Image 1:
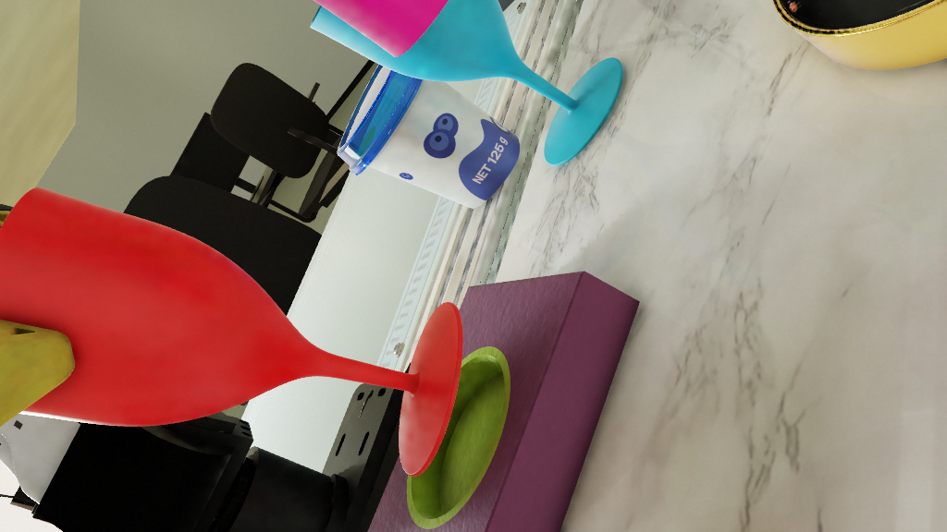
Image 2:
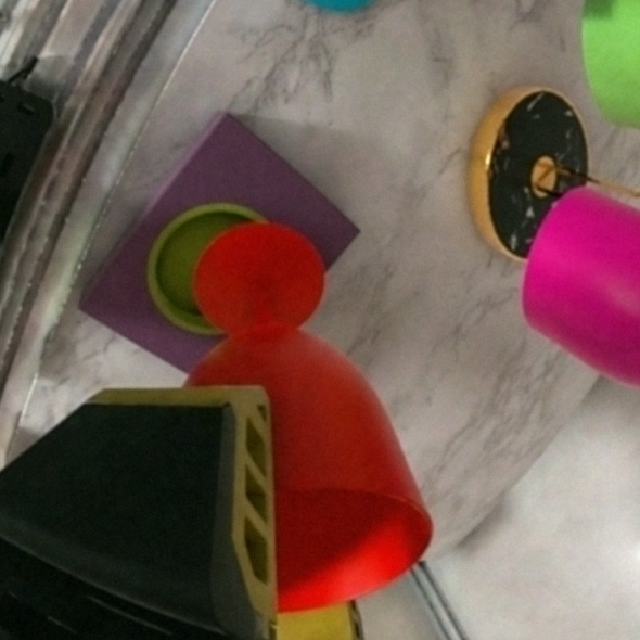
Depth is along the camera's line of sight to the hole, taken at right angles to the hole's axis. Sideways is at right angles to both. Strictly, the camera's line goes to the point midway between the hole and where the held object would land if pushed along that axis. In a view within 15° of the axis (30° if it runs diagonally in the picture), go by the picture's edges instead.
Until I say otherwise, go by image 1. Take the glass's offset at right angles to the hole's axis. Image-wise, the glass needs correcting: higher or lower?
Lower
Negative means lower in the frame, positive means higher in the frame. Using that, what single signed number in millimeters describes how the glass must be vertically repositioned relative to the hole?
-14.3 mm
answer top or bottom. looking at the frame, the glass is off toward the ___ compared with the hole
top
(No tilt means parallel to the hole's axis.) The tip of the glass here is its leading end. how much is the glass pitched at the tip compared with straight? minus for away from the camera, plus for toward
+5°
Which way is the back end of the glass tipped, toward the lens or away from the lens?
Away from the lens
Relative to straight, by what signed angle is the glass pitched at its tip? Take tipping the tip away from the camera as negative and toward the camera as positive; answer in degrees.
+5°
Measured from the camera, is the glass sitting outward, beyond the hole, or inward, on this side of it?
Inward
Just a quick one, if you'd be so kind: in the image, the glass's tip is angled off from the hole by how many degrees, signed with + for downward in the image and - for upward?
-11°
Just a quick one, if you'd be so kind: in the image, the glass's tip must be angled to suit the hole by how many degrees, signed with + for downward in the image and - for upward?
+11°
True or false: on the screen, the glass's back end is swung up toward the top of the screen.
False
